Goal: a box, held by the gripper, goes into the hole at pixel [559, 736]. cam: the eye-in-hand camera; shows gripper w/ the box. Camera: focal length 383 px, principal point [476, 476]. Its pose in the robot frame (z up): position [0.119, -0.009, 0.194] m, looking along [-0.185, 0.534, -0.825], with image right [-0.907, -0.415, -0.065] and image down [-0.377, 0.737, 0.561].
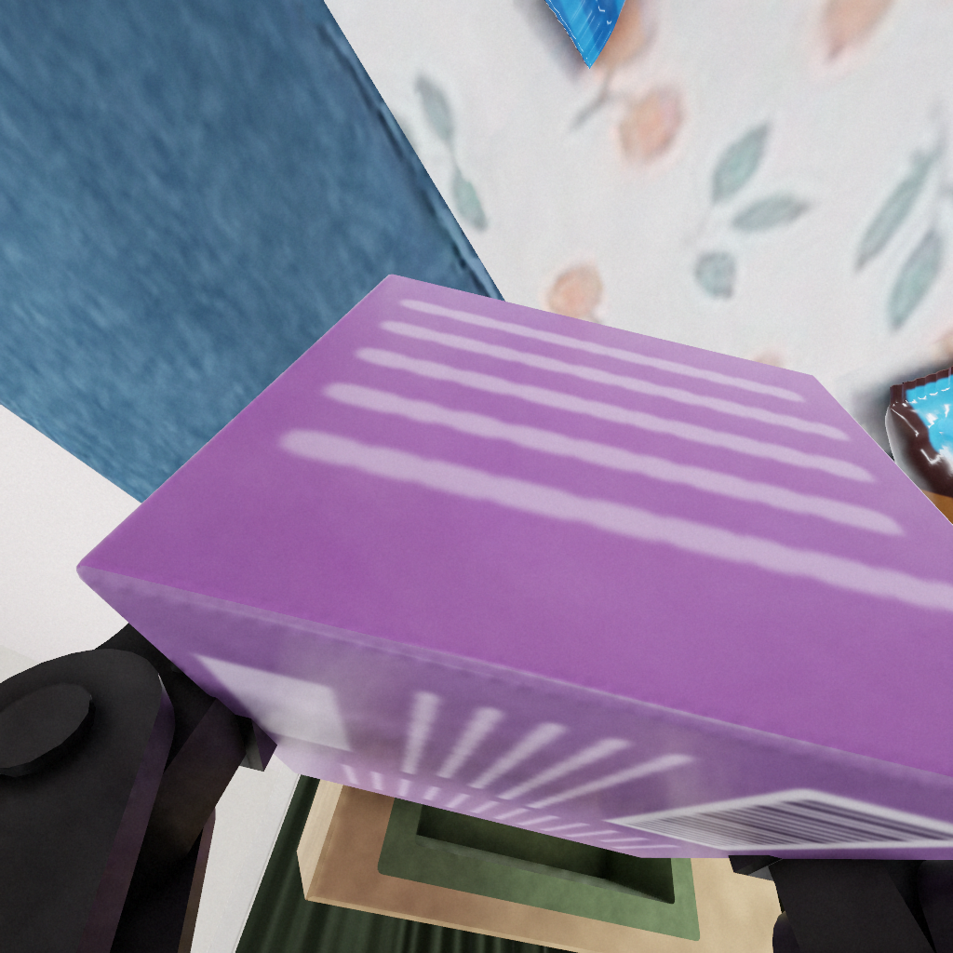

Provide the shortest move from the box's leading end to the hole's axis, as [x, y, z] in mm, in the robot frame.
[-28.2, 1.7, 5.8]
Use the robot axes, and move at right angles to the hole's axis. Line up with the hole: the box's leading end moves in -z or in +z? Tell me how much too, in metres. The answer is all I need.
+z, 0.006 m
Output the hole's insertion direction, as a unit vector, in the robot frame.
[0.00, 0.96, -0.28]
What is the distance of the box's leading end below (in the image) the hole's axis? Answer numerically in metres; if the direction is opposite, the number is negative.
-0.016
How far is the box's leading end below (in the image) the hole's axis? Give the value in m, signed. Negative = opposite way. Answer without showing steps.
-0.016
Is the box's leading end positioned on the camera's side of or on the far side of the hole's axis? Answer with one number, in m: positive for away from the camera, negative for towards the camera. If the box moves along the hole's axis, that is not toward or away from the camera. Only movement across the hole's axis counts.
-0.024
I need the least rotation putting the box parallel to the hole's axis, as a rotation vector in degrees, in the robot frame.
[-6, -4, -13]
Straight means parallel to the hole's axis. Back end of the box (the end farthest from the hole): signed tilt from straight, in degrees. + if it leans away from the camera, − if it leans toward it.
-11°
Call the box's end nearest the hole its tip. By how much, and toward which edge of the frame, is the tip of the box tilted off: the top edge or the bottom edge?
11° toward the bottom edge
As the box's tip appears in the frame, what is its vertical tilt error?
Tip tilted down
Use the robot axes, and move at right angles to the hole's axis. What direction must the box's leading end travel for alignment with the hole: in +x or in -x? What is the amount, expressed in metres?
-x, 0.028 m
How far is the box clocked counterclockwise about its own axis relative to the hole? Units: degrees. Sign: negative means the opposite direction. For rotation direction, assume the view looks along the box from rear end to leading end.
0
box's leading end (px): [487, 666]
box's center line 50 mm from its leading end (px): [563, 526]
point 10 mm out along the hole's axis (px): [583, 734]
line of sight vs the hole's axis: 33°
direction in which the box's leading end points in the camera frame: [-0.17, 0.69, 0.70]
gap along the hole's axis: 0.016 m
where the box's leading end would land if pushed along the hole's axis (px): [461, 678]
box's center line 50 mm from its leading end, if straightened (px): [659, 590]
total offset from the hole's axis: 0.029 m
